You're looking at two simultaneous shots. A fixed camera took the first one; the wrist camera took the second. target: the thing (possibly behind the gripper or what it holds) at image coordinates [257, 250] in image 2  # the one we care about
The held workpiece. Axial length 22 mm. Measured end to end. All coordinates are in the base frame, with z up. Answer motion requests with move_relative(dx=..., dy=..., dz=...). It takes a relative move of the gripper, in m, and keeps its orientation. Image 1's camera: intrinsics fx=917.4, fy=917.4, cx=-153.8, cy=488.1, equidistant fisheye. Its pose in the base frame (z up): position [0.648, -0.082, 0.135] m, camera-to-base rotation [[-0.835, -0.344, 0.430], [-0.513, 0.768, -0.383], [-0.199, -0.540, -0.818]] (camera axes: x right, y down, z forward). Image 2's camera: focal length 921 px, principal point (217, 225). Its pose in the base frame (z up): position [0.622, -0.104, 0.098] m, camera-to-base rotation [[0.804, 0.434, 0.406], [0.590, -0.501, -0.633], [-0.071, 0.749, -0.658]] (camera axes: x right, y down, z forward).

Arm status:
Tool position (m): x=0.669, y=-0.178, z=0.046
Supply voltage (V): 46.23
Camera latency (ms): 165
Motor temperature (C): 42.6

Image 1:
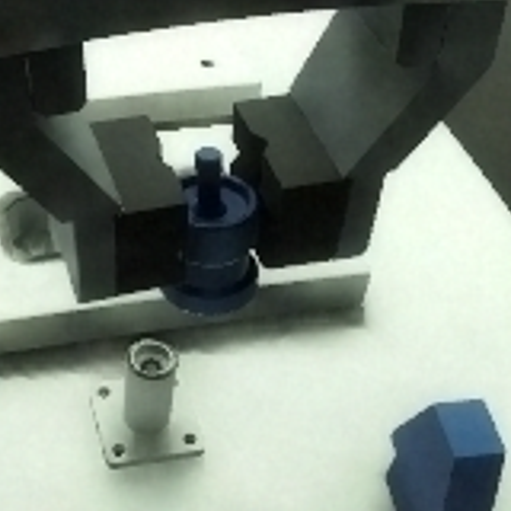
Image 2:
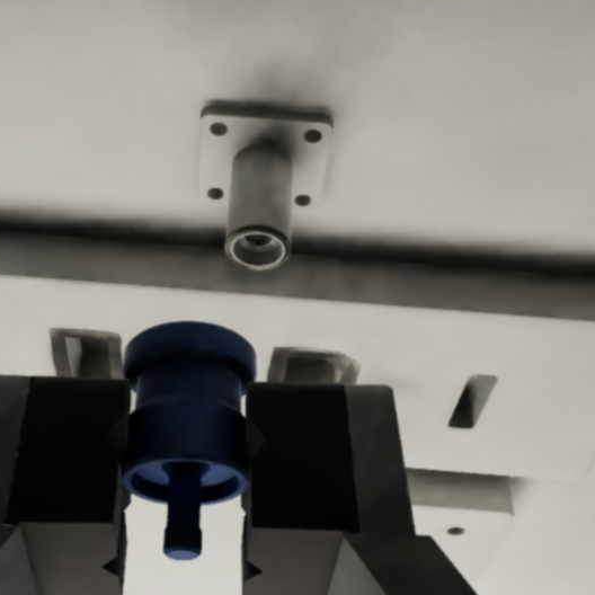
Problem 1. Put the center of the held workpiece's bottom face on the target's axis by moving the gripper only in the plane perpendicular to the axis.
move_relative(dx=0.007, dy=0.002, dz=0.000)
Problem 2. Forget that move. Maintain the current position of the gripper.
move_relative(dx=0.000, dy=0.000, dz=0.000)
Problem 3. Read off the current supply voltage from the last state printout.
46.23 V
